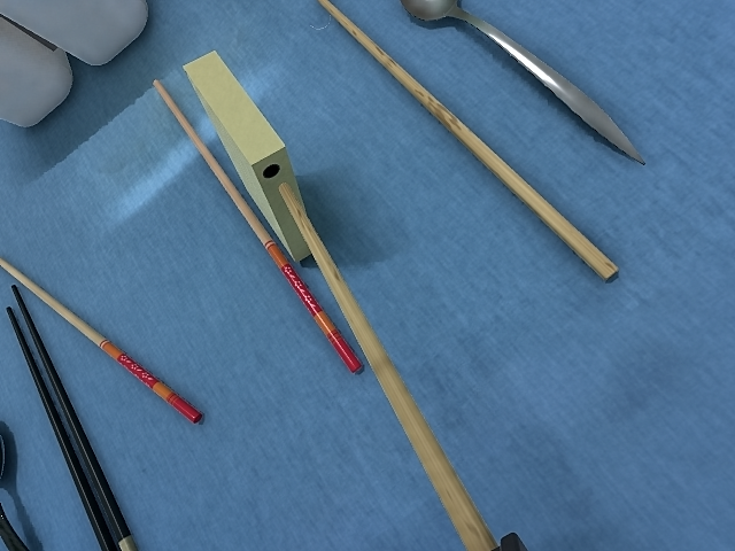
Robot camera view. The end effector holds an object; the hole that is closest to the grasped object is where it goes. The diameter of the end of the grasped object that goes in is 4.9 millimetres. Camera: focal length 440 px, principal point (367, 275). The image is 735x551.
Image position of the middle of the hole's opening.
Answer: (271, 171)
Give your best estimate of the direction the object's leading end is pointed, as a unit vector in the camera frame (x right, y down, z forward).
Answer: [-0.46, -0.77, 0.44]
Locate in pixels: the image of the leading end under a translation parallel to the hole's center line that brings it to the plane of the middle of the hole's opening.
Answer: (272, 171)
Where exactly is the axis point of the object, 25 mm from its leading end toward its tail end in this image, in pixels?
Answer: (311, 237)
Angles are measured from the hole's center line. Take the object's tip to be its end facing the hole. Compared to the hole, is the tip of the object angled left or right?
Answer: Right.
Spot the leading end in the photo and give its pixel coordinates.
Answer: (283, 186)
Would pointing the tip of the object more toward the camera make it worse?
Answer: No
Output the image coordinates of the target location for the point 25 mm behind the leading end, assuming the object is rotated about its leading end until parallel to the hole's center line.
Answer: (319, 237)
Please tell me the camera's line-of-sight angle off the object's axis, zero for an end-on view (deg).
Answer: 49
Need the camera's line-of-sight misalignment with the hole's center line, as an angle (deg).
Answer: 54
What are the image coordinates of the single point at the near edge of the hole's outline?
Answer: (268, 167)
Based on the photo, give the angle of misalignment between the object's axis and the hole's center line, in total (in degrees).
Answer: 10
